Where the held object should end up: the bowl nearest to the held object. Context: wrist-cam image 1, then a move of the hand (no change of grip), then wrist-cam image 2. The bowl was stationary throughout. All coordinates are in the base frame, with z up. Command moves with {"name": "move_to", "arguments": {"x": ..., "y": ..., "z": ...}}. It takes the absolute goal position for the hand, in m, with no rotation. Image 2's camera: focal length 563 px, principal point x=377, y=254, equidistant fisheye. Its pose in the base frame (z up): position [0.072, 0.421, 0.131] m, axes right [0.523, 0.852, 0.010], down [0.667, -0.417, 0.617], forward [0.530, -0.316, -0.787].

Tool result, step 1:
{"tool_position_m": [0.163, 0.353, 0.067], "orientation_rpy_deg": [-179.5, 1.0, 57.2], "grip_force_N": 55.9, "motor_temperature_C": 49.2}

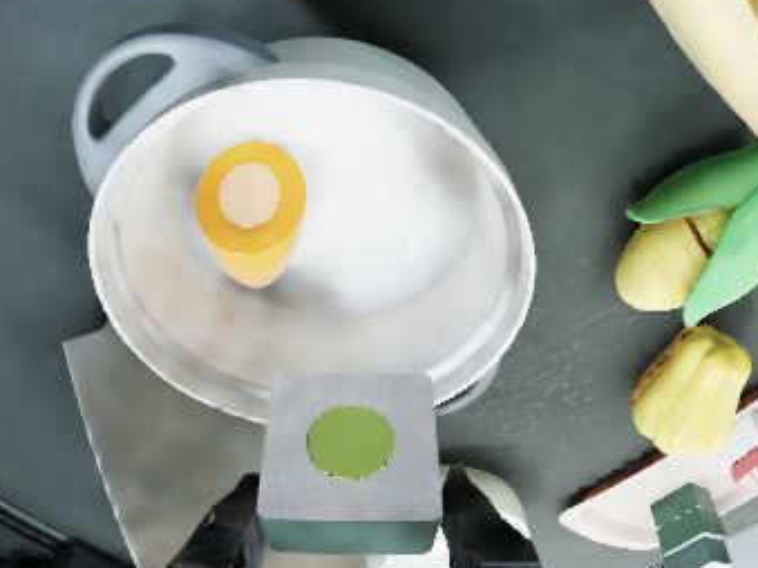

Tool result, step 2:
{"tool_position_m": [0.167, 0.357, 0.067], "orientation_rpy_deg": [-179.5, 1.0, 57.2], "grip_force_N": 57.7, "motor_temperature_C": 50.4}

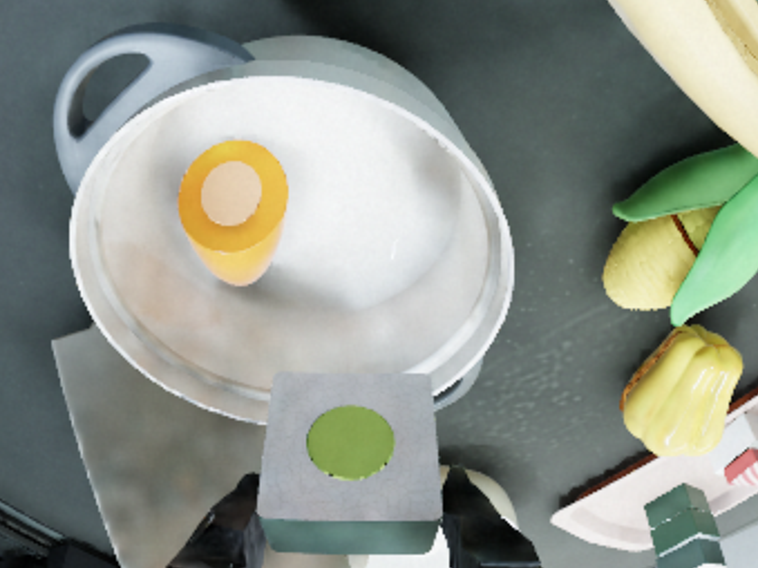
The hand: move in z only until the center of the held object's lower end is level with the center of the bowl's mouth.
{"name": "move_to", "arguments": {"x": 0.167, "y": 0.357, "z": 0.047}}

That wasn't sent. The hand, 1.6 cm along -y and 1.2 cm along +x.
{"name": "move_to", "arguments": {"x": 0.179, "y": 0.341, "z": 0.067}}

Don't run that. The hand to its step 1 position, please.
{"name": "move_to", "arguments": {"x": 0.163, "y": 0.353, "z": 0.067}}
